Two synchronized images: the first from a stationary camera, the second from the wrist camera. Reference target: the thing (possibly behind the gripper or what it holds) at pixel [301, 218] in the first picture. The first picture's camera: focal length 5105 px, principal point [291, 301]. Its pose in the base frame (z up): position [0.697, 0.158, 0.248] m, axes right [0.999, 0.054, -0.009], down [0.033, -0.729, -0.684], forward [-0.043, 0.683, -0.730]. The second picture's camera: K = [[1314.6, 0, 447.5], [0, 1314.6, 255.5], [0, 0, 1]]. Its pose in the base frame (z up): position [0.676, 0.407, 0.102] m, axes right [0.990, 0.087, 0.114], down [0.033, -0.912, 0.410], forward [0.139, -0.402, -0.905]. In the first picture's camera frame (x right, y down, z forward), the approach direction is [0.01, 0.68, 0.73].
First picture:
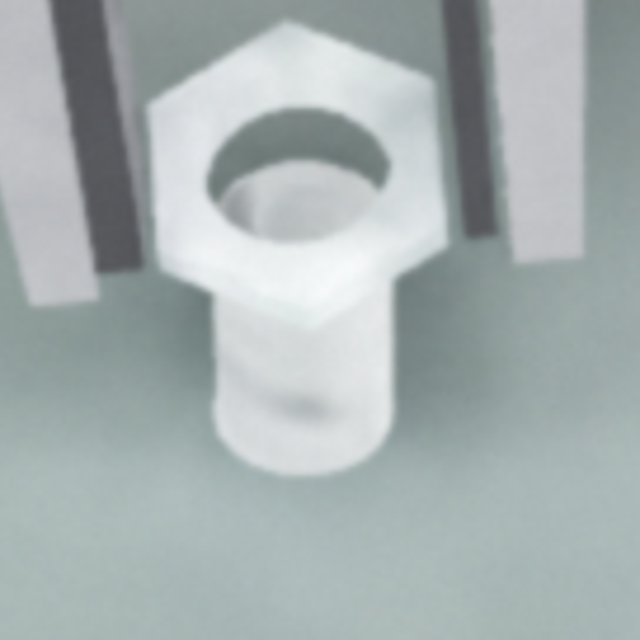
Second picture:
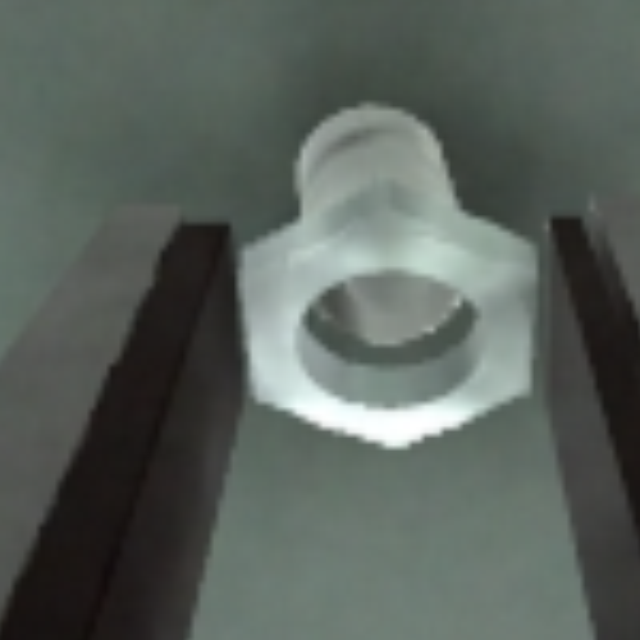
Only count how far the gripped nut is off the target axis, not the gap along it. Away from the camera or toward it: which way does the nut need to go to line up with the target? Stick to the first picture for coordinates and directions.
away

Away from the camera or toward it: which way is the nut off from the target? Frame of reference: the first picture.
toward

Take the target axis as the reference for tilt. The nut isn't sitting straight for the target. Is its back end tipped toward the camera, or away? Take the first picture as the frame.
Toward

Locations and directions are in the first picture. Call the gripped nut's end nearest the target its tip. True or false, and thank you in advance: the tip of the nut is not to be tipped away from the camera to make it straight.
True

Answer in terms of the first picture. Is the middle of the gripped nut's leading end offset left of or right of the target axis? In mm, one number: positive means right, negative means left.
-0.1

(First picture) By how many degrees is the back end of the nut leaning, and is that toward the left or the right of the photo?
3°, toward the left.

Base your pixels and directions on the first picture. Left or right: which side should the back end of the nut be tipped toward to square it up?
Right
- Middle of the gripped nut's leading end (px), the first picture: [299, 188]
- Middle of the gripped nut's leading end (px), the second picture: [390, 302]
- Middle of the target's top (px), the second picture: [388, 272]
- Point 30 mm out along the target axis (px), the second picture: [438, 565]
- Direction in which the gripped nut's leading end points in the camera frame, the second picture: [-0.04, -0.64, 0.77]
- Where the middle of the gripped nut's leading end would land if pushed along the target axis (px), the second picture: [386, 280]
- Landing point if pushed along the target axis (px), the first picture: [299, 225]
